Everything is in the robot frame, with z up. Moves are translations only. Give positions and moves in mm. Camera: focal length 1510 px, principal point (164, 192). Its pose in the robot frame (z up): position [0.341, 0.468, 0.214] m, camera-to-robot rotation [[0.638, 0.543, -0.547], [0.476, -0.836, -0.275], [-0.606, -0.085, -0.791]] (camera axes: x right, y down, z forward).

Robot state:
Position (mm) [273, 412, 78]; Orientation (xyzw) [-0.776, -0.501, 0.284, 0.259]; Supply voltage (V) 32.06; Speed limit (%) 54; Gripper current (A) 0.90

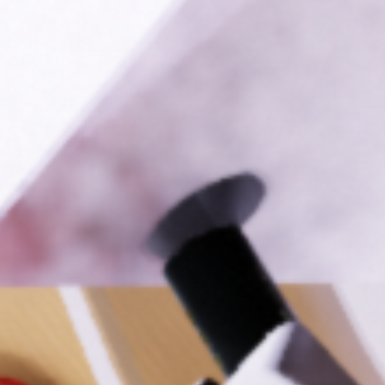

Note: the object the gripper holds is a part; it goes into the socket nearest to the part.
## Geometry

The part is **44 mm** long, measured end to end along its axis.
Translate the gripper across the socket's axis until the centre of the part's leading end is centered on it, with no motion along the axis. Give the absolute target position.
[274, 414, 77]
